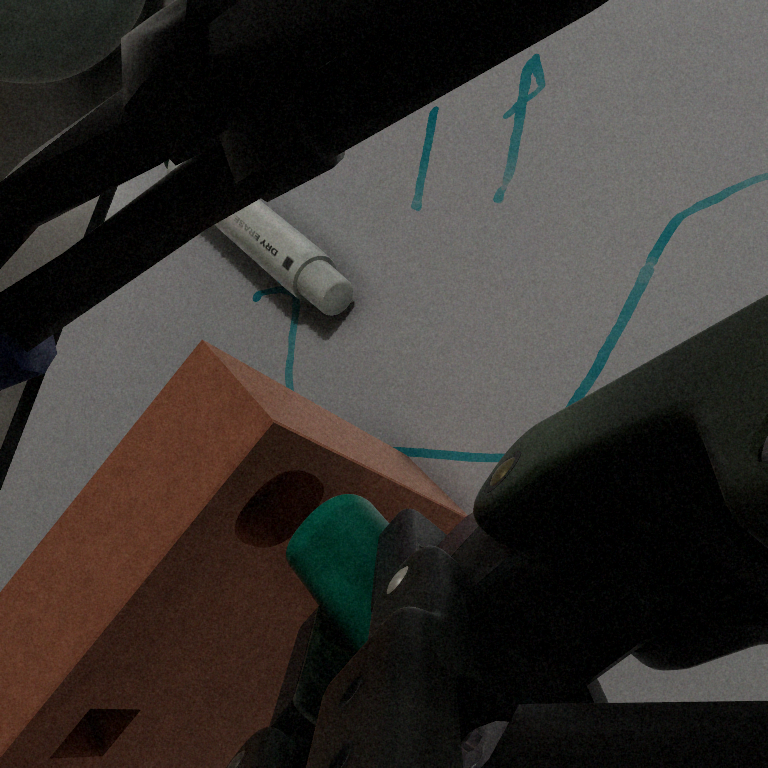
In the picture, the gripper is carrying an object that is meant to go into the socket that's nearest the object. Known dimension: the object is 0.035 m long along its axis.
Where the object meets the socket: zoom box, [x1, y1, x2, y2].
[180, 380, 410, 610]
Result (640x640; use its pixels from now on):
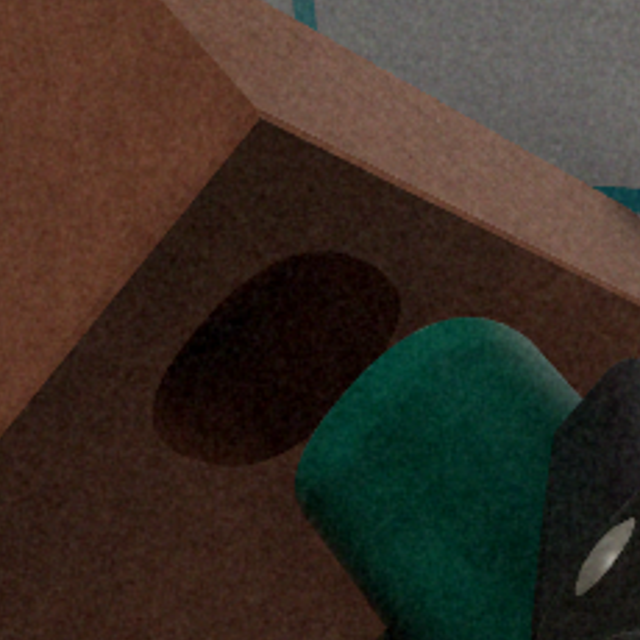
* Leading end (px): (419, 426)
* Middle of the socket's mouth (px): (280, 361)
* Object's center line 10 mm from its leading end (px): (501, 527)
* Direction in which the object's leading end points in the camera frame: [-0.57, -0.53, 0.63]

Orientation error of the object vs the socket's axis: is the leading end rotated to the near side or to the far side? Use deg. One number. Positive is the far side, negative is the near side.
1

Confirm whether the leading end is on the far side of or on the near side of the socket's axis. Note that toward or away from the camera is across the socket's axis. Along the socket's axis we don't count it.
Near side

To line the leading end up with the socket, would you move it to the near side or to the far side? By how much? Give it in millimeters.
4 mm to the far side
